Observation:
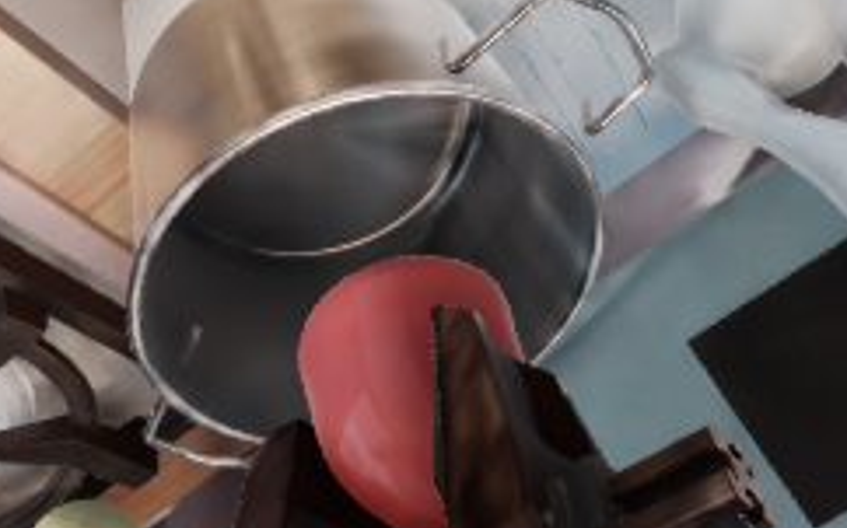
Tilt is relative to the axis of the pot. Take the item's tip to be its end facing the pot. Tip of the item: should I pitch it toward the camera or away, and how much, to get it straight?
Away, 4°

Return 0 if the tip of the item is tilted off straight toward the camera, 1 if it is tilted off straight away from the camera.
0

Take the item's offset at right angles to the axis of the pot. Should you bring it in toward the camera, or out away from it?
In toward the camera

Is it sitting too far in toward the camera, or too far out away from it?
Too far out away from it
